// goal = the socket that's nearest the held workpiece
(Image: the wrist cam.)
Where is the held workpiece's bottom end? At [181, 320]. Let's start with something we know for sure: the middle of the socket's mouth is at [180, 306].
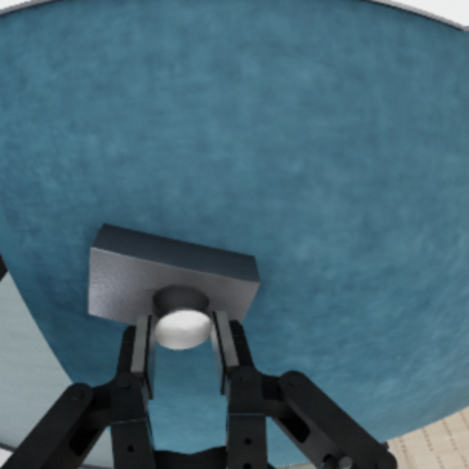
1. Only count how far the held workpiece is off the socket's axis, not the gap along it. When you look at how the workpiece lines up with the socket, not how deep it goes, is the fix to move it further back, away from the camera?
Yes
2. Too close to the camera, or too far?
Too close.
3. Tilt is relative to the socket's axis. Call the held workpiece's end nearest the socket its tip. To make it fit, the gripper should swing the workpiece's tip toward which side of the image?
Right
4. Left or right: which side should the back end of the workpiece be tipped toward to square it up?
Left
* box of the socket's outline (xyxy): [150, 284, 210, 326]
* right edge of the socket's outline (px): [210, 308]
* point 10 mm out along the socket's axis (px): [179, 319]
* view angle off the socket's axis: 45°
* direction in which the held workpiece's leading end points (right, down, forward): [-0.15, -0.45, 0.88]
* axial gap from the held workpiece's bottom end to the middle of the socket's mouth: 15 mm
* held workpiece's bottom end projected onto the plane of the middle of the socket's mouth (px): [182, 299]
